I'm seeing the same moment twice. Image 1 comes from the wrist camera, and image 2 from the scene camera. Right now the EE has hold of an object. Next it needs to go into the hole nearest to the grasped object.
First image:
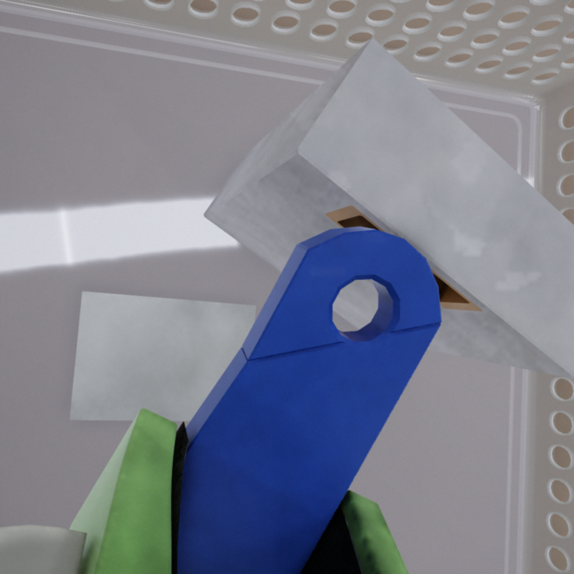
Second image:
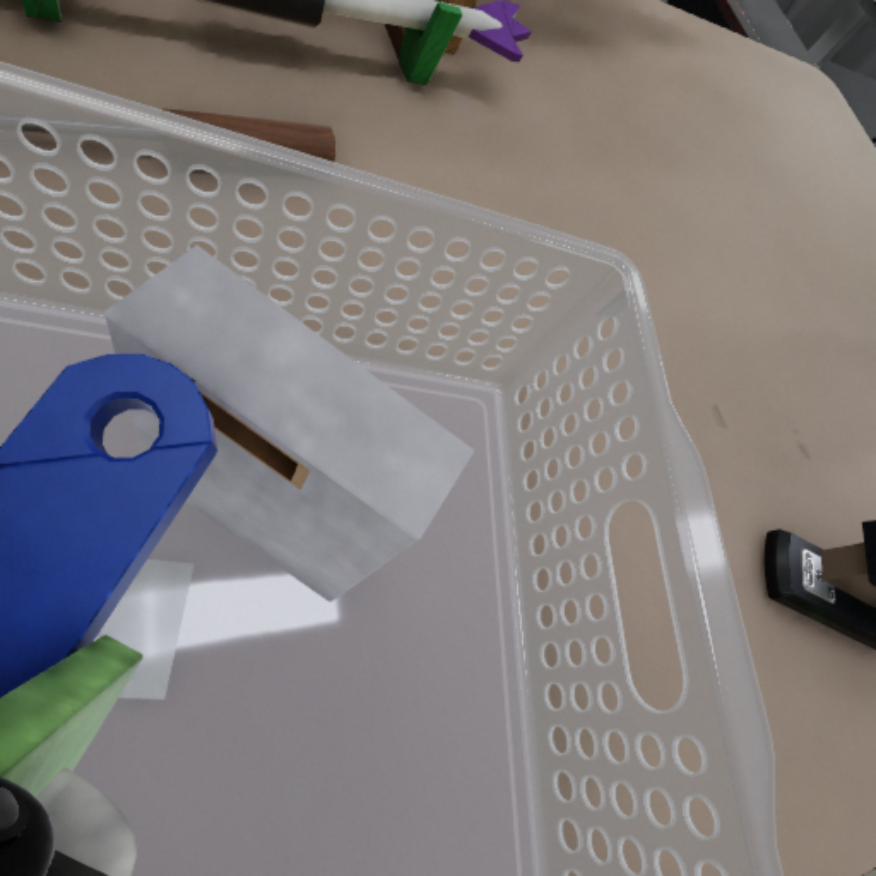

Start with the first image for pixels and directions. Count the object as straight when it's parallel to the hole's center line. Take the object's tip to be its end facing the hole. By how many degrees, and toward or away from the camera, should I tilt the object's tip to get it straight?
13 degrees, away from the camera.
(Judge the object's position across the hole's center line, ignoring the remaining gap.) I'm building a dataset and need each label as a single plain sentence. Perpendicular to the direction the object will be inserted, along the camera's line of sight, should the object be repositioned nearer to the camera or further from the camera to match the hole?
It should be repositioned further from the camera.
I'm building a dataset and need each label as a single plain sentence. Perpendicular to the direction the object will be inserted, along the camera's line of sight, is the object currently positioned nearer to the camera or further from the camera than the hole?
It is positioned nearer to the camera.
